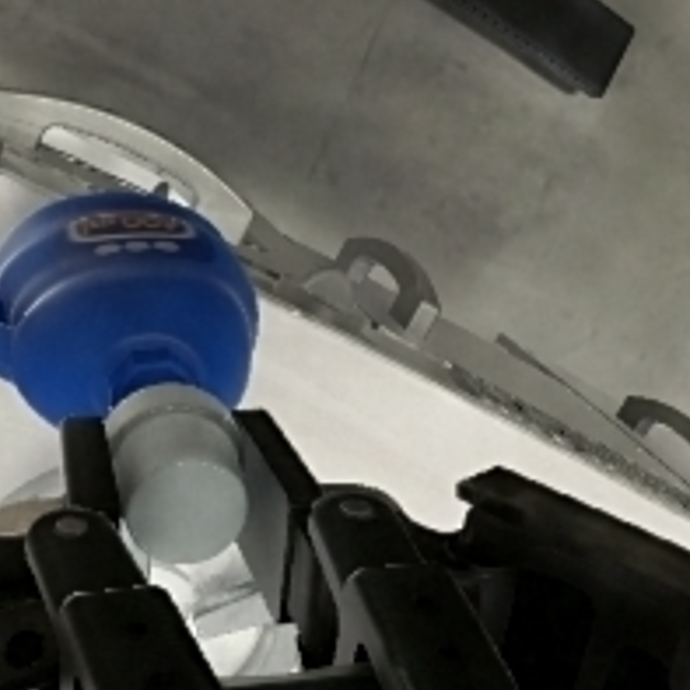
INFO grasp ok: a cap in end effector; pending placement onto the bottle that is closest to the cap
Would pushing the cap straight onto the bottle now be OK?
Not yet. Move the cap 6 mm away from the viewer. Then push it straight on.
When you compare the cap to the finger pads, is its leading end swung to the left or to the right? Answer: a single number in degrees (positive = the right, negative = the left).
2
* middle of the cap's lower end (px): (167, 448)
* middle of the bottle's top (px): (156, 404)
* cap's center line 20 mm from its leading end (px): (183, 503)
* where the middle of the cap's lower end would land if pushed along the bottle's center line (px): (147, 379)
